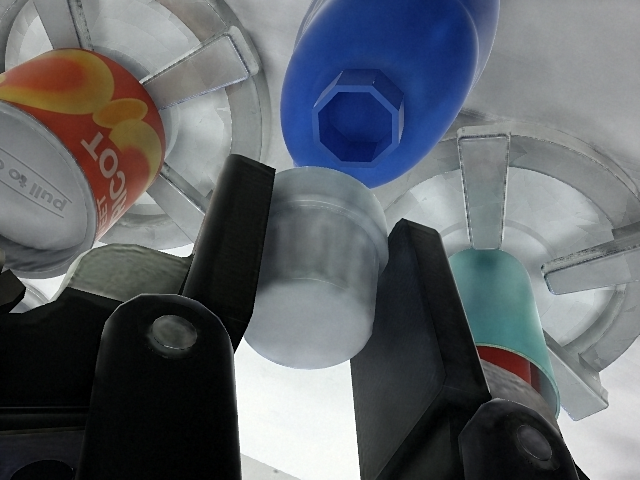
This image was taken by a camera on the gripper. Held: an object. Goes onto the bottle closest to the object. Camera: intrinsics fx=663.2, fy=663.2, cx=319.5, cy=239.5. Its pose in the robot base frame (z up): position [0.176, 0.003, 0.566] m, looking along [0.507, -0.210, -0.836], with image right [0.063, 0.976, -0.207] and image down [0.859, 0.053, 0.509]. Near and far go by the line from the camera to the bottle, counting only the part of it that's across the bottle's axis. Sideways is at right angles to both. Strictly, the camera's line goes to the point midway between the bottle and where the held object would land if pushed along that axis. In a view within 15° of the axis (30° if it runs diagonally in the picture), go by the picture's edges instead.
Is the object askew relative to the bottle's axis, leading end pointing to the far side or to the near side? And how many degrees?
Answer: near side, 3°
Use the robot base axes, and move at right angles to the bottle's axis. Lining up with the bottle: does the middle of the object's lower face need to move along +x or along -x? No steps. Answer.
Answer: -x
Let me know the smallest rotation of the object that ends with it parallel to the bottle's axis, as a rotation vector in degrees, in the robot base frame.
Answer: [9, -7, 0]
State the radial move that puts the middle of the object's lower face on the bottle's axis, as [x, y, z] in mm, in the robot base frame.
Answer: [-3.9, 1.3, 0.0]
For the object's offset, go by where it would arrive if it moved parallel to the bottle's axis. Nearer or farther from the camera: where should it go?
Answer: nearer
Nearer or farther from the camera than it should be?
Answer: farther
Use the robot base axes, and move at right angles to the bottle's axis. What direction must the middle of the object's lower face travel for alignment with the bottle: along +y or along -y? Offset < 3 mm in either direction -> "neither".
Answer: neither
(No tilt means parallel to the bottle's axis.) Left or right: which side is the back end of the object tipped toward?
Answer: Right
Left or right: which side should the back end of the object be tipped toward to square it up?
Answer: Left
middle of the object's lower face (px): [312, 227]
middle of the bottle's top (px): [354, 127]
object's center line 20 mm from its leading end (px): [306, 310]
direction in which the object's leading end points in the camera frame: [0.04, -0.61, 0.79]
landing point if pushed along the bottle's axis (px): [349, 144]
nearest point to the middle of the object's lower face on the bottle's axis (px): [319, 207]
